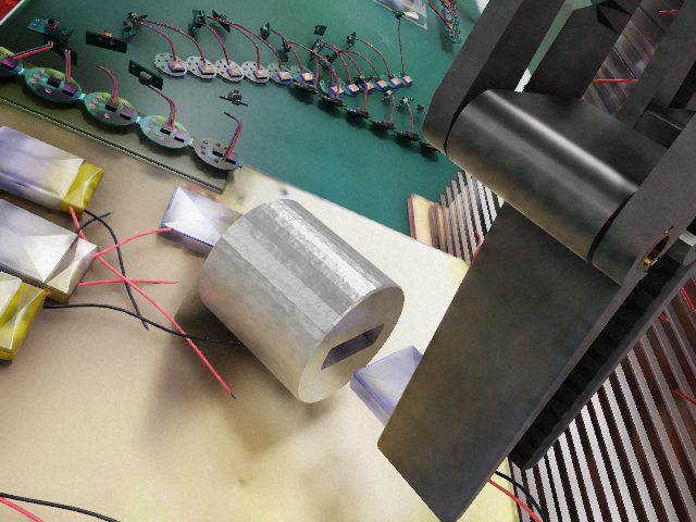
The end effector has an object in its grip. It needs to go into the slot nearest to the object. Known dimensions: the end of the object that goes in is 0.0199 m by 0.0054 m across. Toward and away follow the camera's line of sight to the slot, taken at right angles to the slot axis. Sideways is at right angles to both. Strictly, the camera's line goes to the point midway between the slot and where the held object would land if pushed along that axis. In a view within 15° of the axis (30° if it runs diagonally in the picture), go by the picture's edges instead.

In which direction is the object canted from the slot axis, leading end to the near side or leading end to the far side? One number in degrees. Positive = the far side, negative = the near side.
5.7
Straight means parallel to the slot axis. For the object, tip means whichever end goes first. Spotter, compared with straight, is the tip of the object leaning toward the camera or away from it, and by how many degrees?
Away from the camera, 5.7°
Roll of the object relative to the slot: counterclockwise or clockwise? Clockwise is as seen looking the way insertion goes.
Counterclockwise
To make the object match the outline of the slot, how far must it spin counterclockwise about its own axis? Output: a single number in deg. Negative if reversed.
-8.9
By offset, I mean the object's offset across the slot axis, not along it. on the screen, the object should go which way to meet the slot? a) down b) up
a
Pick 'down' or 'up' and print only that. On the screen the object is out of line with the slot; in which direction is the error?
up
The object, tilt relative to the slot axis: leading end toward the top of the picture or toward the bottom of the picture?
Up
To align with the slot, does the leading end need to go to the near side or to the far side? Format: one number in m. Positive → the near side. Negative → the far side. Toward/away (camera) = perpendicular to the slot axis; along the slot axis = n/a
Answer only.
-0.0009
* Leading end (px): (380, 363)
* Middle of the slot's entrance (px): (353, 346)
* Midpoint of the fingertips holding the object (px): (465, 445)
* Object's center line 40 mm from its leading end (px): (505, 495)
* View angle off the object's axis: 67.6 degrees
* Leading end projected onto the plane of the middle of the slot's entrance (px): (356, 341)
